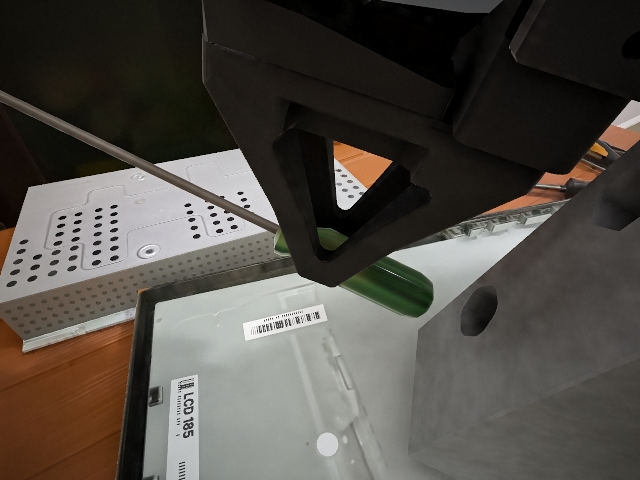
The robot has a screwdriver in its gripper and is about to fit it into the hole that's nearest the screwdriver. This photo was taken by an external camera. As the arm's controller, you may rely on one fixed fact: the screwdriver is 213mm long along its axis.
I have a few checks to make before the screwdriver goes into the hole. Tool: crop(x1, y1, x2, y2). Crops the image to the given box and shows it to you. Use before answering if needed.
crop(300, 230, 500, 430)
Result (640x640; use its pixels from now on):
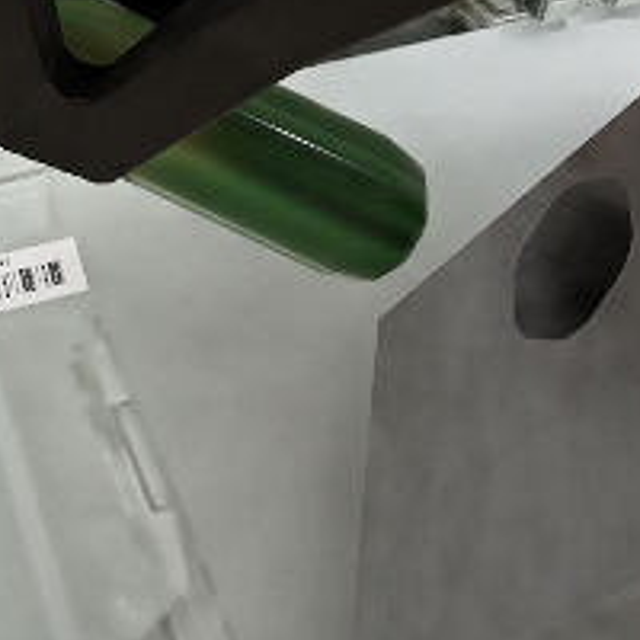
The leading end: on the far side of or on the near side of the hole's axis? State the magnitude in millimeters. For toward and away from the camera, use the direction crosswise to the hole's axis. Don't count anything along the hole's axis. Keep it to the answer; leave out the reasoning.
1 mm to the far side
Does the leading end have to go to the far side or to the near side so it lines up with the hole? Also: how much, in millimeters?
1 mm to the near side
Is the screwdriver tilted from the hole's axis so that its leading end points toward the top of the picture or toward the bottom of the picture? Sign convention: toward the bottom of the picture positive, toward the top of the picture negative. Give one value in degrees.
-0.8
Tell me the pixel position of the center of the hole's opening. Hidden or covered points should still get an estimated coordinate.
(568, 257)
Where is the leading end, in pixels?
(411, 233)
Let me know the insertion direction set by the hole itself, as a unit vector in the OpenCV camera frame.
[0.89, 0.45, 0.04]
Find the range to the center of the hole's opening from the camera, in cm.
14.6 cm
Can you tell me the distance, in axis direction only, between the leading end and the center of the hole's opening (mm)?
18
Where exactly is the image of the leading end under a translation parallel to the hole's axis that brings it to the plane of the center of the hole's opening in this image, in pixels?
(542, 298)
